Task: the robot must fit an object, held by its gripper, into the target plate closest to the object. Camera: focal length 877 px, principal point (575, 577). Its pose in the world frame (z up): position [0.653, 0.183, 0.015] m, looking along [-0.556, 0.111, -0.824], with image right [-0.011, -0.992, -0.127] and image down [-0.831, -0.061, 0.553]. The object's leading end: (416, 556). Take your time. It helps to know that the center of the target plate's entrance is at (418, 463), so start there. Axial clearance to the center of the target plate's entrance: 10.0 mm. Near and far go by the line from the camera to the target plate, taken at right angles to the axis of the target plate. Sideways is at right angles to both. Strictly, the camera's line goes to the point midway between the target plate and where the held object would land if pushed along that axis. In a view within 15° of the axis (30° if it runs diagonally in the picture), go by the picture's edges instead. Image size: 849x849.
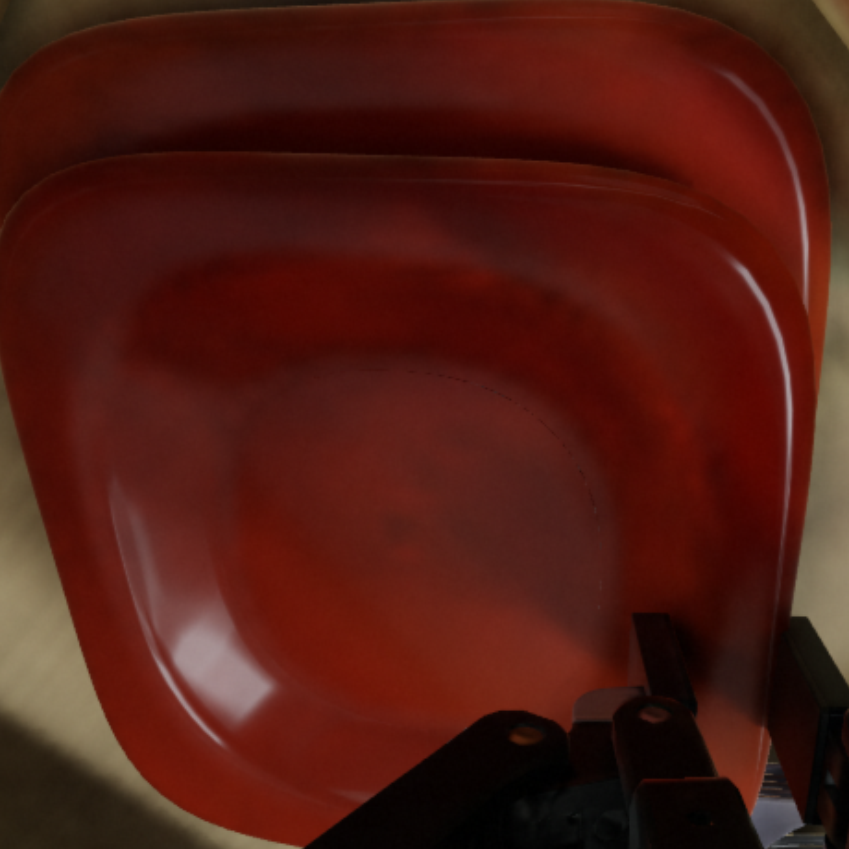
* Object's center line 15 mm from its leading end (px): (389, 590)
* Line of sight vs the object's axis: 34°
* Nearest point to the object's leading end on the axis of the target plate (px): (404, 485)
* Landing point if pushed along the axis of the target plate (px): (429, 532)

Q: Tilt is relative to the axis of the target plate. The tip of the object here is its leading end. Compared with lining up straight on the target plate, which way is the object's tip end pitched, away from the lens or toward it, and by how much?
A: Away from the lens, 3°

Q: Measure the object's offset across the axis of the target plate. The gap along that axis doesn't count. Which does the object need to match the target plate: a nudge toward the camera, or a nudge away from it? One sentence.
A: It needs a nudge toward the camera.

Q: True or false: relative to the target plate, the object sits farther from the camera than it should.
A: True

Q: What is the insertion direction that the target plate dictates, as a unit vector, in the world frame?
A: [0.00, 0.00, -1.00]

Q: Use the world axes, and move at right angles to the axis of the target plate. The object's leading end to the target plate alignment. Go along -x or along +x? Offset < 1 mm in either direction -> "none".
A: +x

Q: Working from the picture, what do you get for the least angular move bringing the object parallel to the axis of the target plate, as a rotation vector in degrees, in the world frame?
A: [3, -6, 0]
